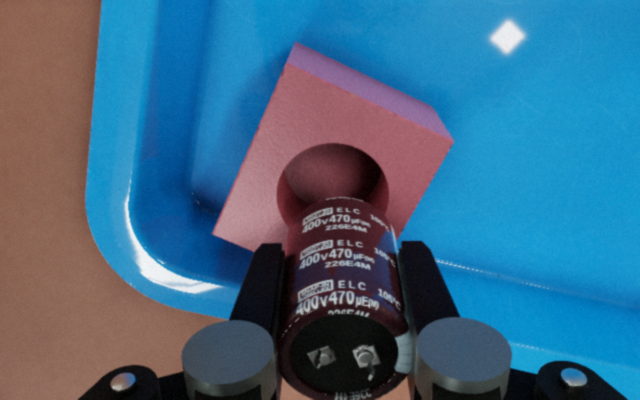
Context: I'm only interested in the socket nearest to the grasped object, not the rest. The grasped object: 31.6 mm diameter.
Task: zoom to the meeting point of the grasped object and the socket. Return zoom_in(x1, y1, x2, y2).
zoom_in(130, 40, 490, 400)
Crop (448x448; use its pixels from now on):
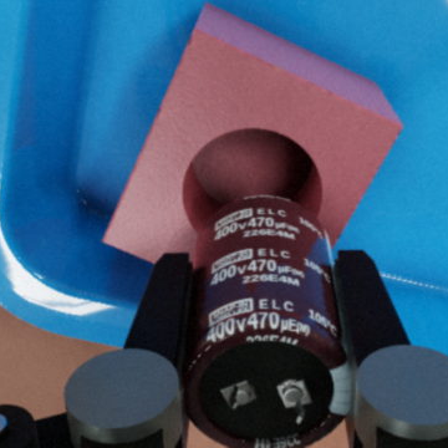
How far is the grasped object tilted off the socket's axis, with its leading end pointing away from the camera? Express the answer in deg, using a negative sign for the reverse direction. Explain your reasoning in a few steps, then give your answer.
If it were straight, the grasped object would be seen about 27° from end-on
It's seen about 33° from end-on
Its back end leans 33 - 27 = 6° away from the camera, so its leading end points toward the camera
Answer: -6
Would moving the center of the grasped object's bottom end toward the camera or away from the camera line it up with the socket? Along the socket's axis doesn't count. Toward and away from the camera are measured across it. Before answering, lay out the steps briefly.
Leading end at (262, 252), socket at (252, 195)
Gap along the axis ≈ 3.6 mm
Pushed straight in, it lands at (262, 245)
Its miss has a component of 50.5 px away from the camera
Scale that way ≈ 3.86 px/mm
Offset = 50.5 / 3.86 = 13.1 mm
Answer: toward
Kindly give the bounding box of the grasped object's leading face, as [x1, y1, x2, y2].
[195, 193, 329, 306]
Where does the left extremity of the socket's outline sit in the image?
(182, 196)
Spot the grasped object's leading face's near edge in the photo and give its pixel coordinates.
(262, 193)
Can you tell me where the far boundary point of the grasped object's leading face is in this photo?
(263, 306)
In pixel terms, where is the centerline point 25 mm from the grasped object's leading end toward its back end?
(264, 319)
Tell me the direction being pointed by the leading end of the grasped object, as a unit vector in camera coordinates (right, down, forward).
[0.02, -0.48, 0.88]
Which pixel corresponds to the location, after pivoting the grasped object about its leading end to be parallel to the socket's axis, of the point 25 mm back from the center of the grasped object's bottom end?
(264, 309)
